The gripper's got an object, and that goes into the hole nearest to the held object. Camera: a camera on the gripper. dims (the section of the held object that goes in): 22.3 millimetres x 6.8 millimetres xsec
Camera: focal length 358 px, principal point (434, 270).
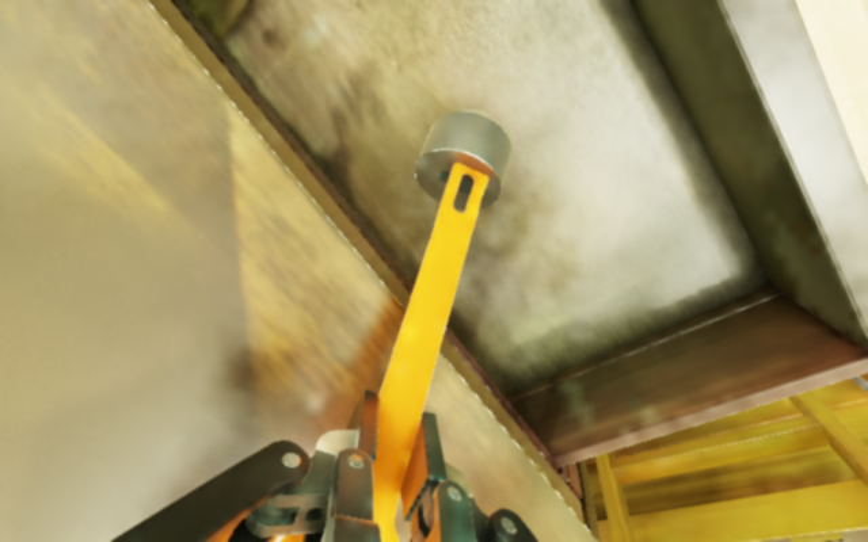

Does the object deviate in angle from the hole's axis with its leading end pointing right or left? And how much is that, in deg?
Left, 1°
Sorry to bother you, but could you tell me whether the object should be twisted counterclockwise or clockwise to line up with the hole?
Clockwise
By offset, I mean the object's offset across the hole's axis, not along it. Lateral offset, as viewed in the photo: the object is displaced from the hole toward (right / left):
Right
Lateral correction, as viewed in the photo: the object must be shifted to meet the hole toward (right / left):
Left
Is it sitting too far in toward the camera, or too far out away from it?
Too far in toward the camera
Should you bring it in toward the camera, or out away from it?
Out away from it
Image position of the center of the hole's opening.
(457, 183)
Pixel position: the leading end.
(471, 170)
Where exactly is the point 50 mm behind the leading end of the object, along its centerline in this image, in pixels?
(449, 242)
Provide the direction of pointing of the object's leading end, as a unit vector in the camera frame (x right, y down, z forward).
[0.28, -0.87, 0.41]
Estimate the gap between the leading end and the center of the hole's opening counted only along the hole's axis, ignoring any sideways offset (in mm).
1.0 mm
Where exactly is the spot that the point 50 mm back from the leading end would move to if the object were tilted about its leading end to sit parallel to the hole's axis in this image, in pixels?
(447, 242)
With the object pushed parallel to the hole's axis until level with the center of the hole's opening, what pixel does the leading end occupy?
(471, 169)
